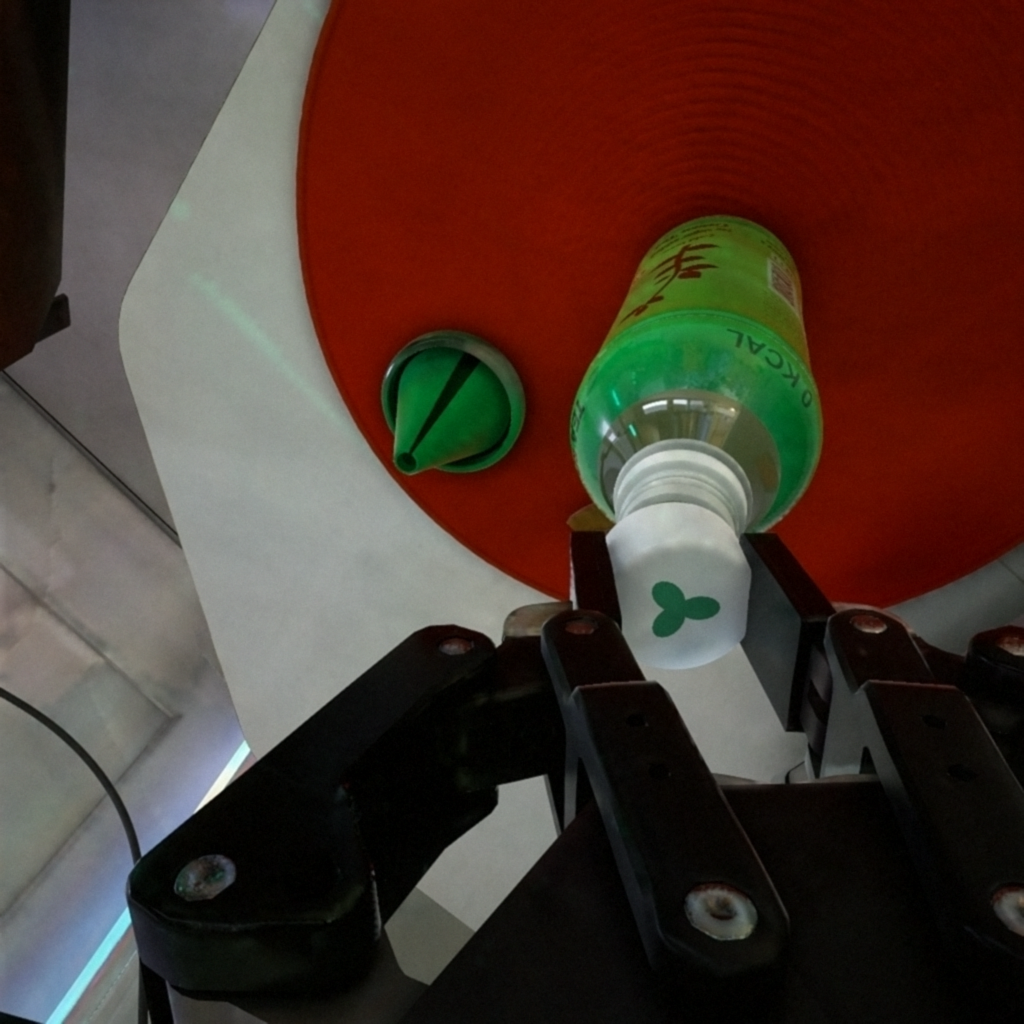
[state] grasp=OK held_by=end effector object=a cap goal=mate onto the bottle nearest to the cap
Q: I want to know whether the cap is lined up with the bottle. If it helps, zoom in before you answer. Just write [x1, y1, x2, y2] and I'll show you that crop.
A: [600, 450, 820, 670]
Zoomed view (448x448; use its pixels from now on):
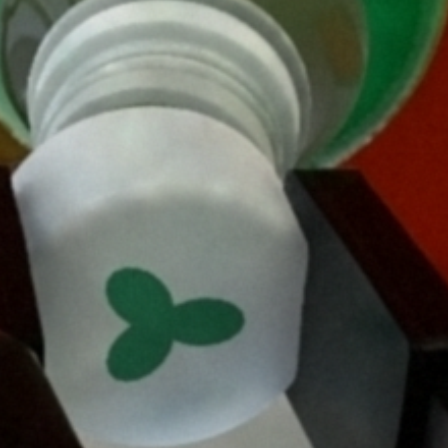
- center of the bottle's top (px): [152, 190]
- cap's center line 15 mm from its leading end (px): [161, 316]
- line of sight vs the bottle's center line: 32 degrees
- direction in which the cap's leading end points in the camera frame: [0.01, -0.45, 0.89]
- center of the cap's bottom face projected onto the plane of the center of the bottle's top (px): [147, 177]
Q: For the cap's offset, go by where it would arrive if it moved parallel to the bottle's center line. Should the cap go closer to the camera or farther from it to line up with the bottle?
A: Farther
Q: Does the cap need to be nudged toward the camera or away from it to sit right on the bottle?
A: Away from it
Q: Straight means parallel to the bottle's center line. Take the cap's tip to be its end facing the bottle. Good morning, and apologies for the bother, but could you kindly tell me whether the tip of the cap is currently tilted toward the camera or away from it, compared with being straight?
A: Away
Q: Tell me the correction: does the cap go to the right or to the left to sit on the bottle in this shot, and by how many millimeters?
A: To the right, 0.8 millimeters
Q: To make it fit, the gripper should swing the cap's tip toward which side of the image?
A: Right
